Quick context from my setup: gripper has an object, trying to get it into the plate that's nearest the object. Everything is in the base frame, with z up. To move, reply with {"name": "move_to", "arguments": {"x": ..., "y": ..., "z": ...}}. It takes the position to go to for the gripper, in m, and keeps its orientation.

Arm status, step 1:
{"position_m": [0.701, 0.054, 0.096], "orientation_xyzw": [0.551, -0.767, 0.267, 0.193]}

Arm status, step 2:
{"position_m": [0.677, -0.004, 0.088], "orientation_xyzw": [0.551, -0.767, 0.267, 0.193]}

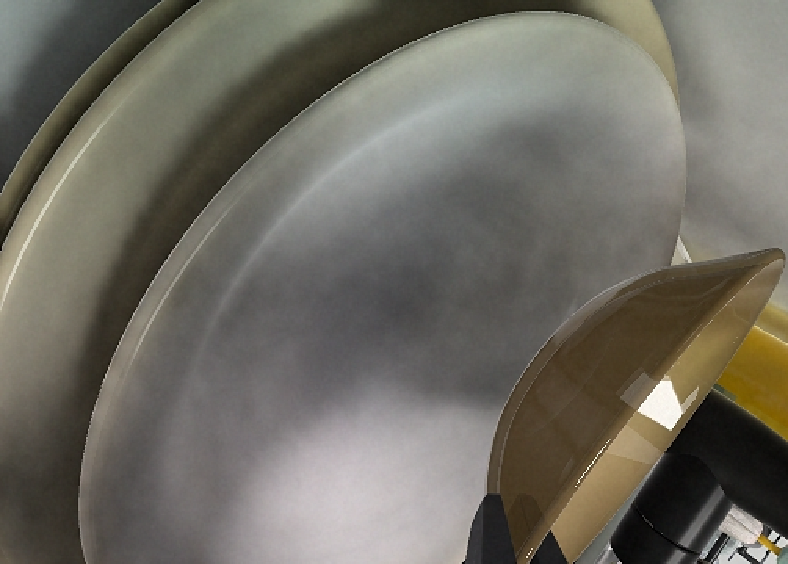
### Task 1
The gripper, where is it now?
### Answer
[0.677, -0.004, 0.088]
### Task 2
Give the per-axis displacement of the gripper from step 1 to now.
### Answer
[-0.024, -0.058, -0.008]
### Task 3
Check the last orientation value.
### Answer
[0.551, -0.767, 0.267, 0.193]
